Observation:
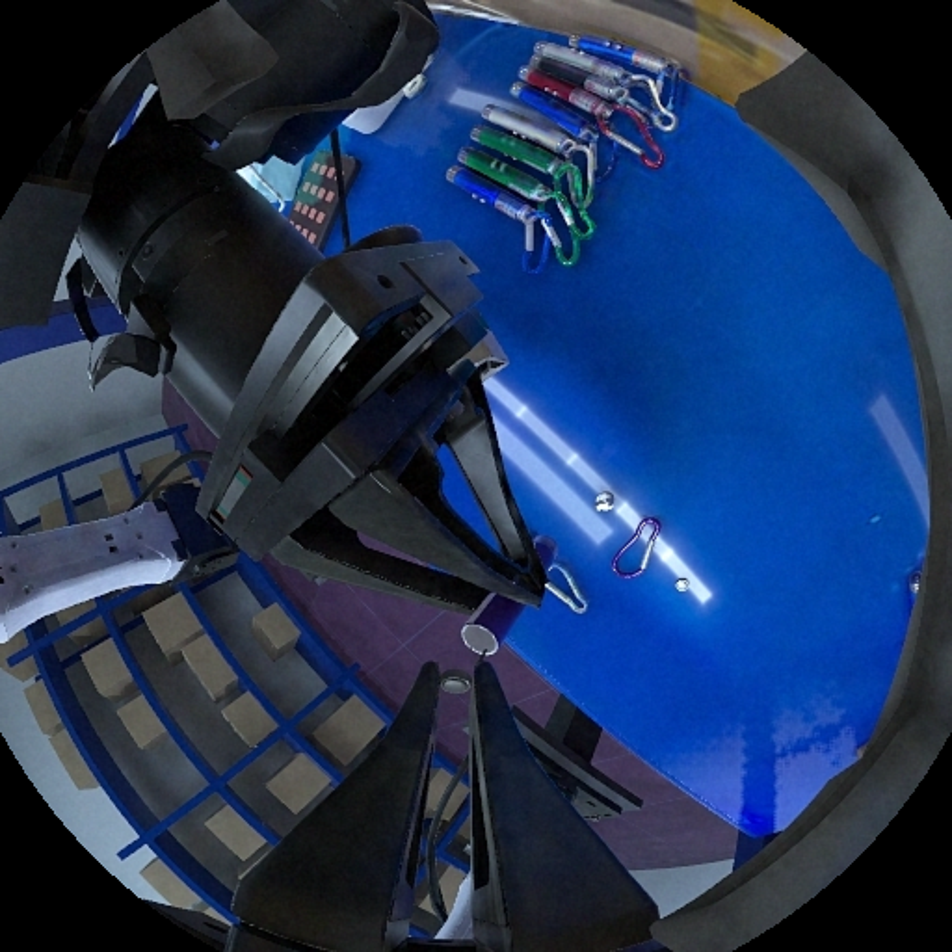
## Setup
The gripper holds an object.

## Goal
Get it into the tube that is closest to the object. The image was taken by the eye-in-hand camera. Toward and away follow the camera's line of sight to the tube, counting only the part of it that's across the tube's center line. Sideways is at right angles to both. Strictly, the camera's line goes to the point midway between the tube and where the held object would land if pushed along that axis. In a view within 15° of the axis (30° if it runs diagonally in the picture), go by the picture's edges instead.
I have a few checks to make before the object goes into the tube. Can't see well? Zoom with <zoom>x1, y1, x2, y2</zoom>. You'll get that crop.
<zoom>380, 520, 570, 710</zoom>
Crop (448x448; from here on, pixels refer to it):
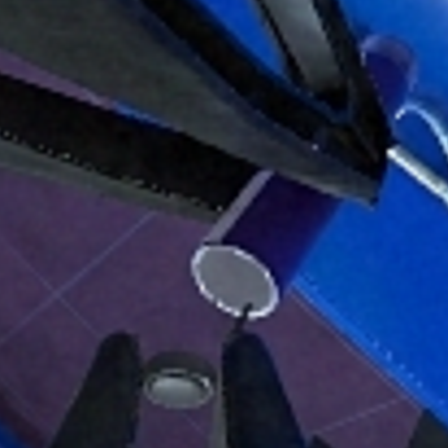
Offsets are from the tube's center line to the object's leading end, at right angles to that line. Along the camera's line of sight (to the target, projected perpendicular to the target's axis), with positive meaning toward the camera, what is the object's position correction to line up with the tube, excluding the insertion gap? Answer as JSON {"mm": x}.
{"mm": 4}
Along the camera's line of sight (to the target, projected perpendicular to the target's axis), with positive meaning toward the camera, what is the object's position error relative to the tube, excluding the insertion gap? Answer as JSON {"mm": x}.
{"mm": -4}
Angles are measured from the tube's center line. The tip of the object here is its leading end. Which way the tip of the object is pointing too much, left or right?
It points too much to the left.
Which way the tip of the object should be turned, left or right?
It should be turned to the right.
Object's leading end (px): (179, 370)
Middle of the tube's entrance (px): (234, 281)
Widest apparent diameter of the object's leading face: 73 px
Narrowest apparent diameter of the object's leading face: 41 px
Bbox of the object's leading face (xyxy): [142, 348, 215, 390]
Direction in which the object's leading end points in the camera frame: [0.02, -0.39, 0.92]
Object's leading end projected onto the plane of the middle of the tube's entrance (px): (232, 301)
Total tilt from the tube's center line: 27.6°
